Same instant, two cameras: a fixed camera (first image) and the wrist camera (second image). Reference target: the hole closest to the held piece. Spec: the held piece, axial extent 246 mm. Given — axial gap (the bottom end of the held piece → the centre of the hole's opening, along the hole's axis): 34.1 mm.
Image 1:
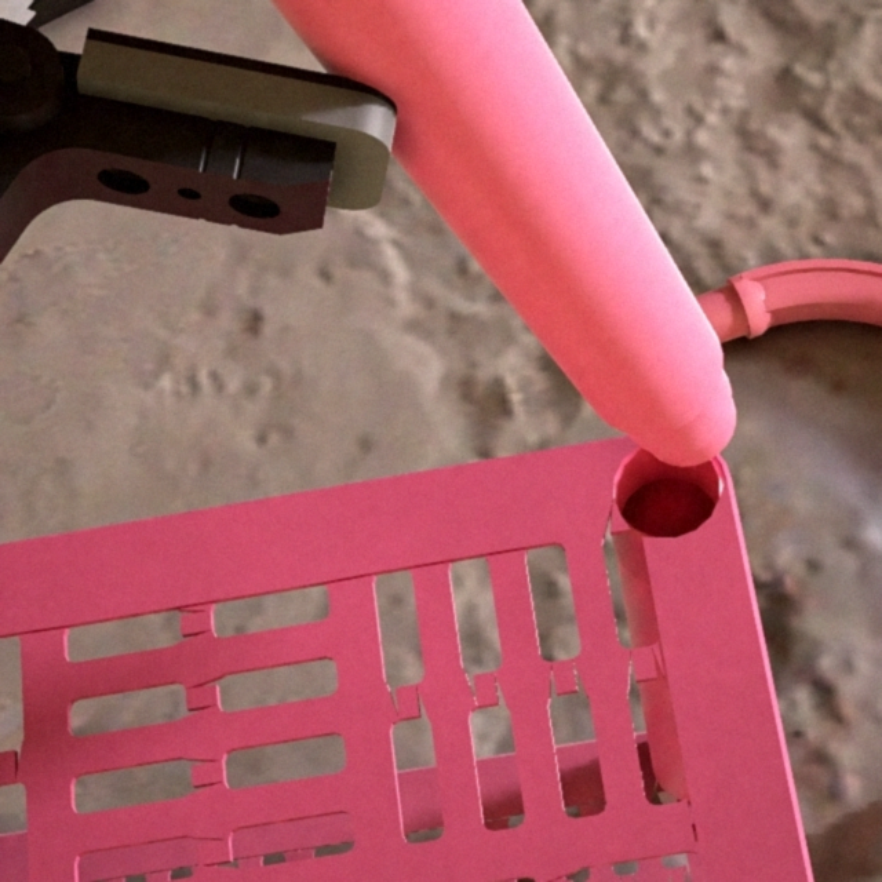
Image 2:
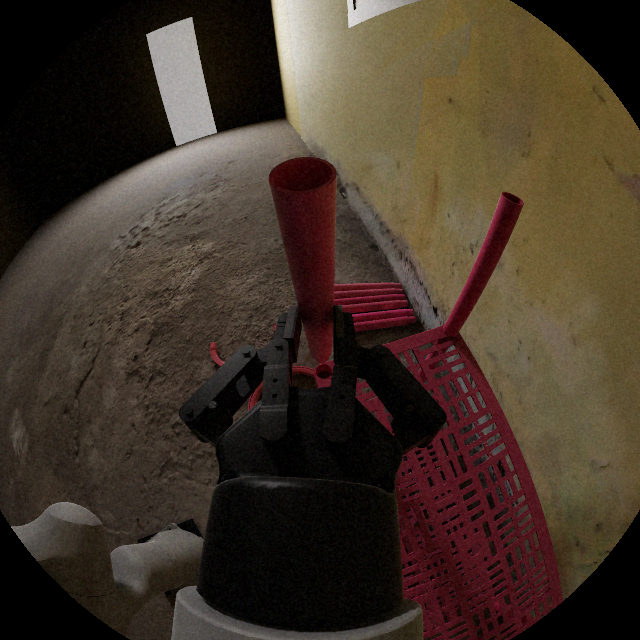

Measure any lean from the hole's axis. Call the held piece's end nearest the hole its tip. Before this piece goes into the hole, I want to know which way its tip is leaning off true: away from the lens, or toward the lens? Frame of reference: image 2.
Away from the lens
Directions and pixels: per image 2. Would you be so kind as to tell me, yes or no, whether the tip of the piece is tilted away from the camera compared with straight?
Yes
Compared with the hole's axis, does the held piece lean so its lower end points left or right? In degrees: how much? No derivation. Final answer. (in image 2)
1° left
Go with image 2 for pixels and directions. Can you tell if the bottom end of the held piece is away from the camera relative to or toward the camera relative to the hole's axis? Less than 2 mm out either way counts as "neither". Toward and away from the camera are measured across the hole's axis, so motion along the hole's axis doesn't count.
Away
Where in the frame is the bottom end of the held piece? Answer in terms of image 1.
(688,421)
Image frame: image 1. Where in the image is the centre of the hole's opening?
(666,488)
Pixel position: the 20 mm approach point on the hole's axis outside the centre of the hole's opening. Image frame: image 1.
(663,451)
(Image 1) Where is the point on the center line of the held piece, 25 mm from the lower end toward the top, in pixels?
(652,368)
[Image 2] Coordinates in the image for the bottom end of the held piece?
(321,355)
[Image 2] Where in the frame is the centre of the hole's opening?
(323,371)
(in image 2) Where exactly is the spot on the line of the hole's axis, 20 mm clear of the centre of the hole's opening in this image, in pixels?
(322,364)
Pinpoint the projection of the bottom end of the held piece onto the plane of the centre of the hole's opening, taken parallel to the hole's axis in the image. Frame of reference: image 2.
(323,367)
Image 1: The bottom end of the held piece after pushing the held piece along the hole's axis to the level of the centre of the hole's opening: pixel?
(691,487)
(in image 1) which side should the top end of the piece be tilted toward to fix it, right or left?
right
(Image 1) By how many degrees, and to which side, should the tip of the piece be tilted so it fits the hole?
13° to the left
